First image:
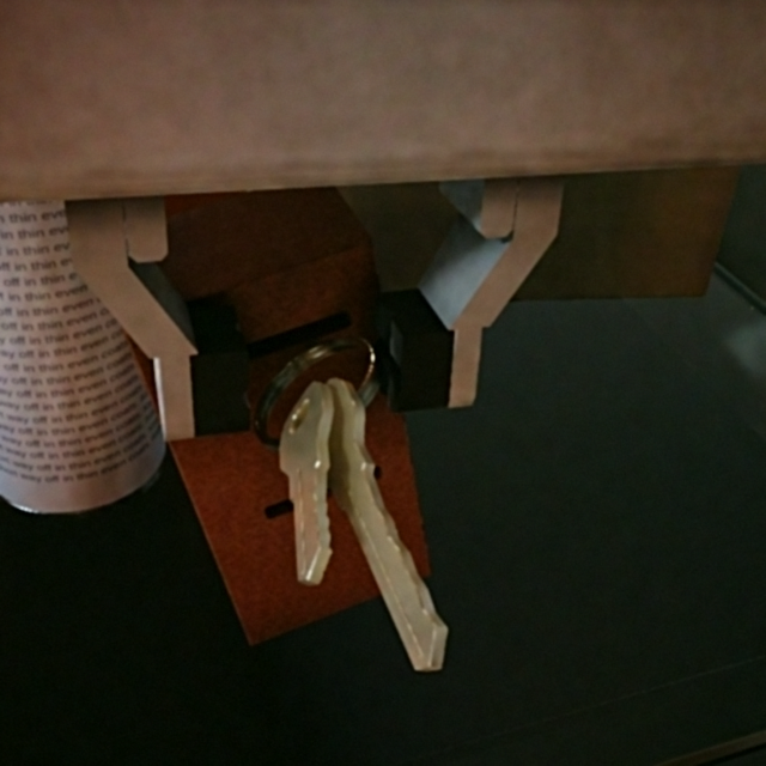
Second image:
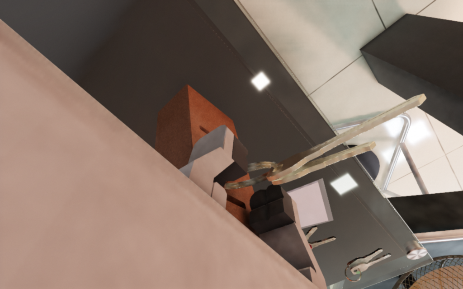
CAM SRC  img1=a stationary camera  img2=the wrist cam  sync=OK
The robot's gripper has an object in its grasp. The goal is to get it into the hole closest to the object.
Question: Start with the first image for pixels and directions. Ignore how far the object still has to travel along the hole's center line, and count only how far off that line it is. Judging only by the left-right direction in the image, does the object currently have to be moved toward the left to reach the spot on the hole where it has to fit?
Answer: Yes
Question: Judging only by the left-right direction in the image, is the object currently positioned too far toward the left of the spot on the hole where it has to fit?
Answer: No
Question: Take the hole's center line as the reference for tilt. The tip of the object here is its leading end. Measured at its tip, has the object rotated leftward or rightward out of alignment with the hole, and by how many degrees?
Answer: Rightward, 4.7°
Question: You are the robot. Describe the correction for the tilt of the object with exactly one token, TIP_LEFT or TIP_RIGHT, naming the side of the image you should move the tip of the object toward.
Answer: TIP_LEFT
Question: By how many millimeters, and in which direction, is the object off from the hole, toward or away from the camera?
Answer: 4 mm away from the camera
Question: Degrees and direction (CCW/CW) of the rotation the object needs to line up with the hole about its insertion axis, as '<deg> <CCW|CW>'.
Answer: 21.0 CW
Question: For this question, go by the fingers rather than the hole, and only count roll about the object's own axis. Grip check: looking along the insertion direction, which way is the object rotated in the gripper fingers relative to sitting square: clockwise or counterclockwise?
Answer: Counterclockwise
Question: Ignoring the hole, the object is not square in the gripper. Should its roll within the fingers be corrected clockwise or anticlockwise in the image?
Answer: Clockwise
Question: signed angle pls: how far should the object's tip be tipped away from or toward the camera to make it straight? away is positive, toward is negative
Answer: -8.3°
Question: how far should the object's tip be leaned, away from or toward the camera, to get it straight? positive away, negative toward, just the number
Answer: -8.3°
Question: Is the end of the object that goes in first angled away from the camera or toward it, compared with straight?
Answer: away
